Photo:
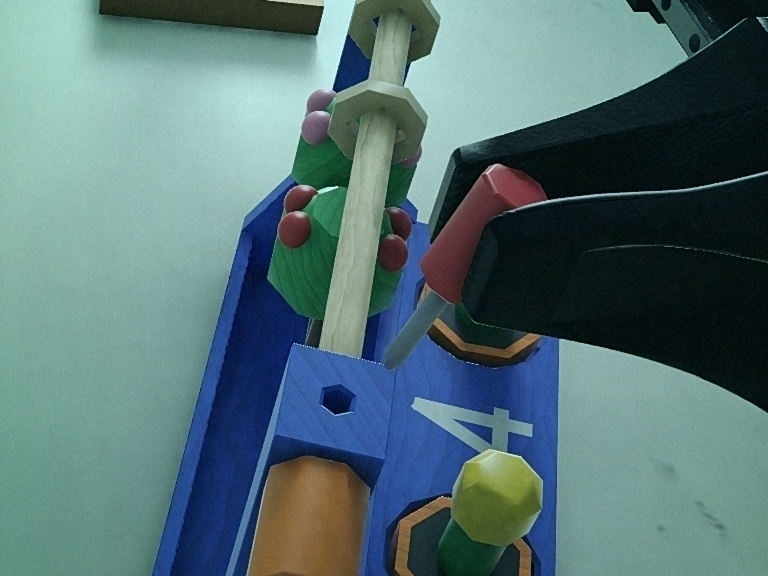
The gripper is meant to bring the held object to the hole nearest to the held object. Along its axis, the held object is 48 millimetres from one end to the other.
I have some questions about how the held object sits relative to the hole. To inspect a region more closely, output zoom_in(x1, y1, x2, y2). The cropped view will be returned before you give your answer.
zoom_in(260, 250, 500, 490)
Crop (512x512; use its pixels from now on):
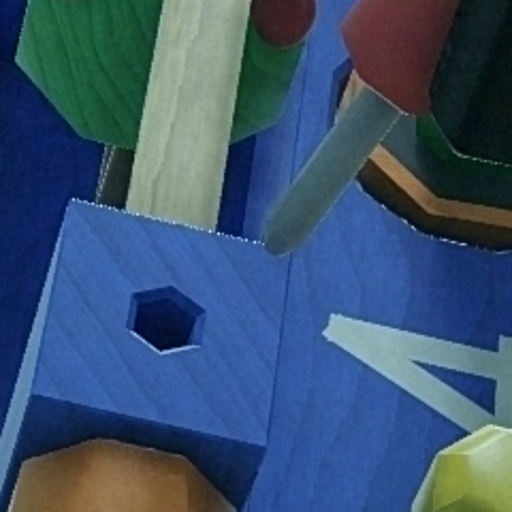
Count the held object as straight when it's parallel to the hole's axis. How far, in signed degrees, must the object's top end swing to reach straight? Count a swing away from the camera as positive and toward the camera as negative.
-9°
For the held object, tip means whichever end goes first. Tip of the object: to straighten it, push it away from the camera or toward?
Away
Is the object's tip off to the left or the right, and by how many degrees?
The left, 13°
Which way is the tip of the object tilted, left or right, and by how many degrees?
Left, 13 degrees
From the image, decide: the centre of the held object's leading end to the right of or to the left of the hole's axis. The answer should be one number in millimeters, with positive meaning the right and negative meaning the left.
6.9
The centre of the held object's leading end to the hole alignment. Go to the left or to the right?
left
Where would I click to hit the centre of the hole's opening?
(166, 319)
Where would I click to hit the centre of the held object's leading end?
(272, 248)
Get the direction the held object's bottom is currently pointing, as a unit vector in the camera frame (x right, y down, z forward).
[-0.47, 0.67, 0.58]
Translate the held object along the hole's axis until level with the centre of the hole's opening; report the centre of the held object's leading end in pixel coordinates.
(239, 335)
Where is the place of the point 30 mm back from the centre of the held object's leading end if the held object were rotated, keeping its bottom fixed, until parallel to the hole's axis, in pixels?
(357, 22)
